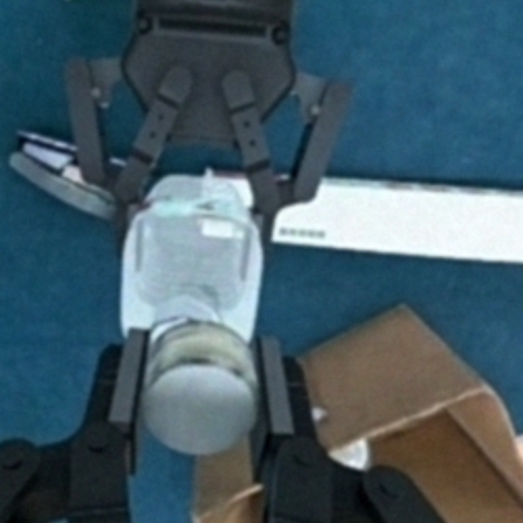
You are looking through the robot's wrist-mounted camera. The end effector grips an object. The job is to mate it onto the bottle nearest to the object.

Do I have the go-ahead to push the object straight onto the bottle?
Not yet. Swing the object's tail end 3 degrees closer to the camera, pivoting on its leading end. Shift the object 5.8 mm left. Then slide it straight on.

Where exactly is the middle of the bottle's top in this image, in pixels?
(181, 352)

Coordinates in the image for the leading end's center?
(199, 368)

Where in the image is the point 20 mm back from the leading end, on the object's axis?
(200, 407)

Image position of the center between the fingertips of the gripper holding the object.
(199, 368)

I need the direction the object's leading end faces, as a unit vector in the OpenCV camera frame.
[0.03, -0.42, 0.91]

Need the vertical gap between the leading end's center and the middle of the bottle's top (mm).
10.2 mm
